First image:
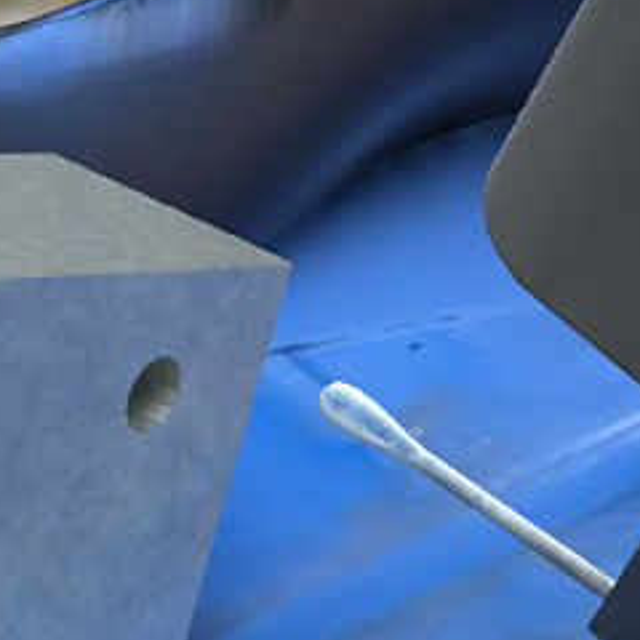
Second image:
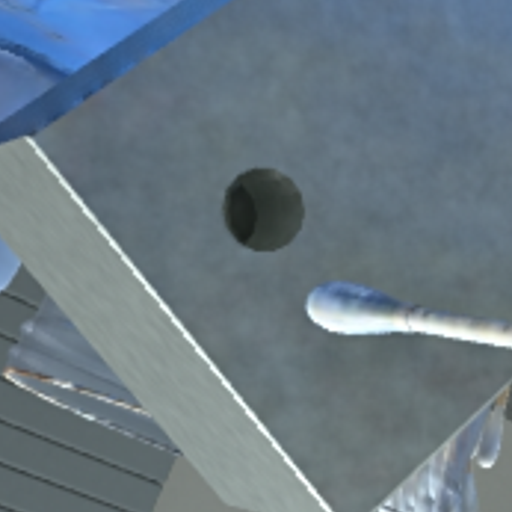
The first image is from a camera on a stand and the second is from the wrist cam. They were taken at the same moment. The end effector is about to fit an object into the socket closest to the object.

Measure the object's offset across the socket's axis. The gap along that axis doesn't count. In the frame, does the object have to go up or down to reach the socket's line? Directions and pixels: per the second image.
It has to go up in the frame.
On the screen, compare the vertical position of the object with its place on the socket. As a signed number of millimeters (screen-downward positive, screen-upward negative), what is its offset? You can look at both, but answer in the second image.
+9 mm
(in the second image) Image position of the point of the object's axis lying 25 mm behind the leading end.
(492, 332)
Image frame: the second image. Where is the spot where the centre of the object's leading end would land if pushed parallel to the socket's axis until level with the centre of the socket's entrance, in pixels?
(217, 302)
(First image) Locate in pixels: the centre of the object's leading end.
(326, 393)
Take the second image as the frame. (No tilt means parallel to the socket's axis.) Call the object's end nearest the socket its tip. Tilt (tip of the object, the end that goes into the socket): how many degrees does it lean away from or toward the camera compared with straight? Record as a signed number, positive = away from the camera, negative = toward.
-9°
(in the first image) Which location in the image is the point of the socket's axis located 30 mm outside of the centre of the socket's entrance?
(362, 497)
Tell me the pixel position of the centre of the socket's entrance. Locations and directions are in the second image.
(264, 209)
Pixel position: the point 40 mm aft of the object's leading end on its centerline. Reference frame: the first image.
(579, 568)
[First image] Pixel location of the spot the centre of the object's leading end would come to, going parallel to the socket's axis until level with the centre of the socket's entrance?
(151, 310)
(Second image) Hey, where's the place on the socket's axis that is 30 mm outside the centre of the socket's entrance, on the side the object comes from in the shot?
(393, 194)
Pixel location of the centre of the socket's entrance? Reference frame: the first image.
(153, 394)
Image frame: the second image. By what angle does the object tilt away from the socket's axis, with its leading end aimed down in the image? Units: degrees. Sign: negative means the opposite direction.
-6
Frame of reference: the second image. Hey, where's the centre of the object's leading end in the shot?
(317, 302)
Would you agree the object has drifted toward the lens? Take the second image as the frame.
Yes
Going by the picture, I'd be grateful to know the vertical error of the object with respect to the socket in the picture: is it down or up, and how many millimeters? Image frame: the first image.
Up, 8 mm
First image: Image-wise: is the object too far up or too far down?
Too far up
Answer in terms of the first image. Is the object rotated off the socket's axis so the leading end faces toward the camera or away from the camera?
away
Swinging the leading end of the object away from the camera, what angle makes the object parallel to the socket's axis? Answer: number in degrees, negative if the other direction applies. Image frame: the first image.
-8
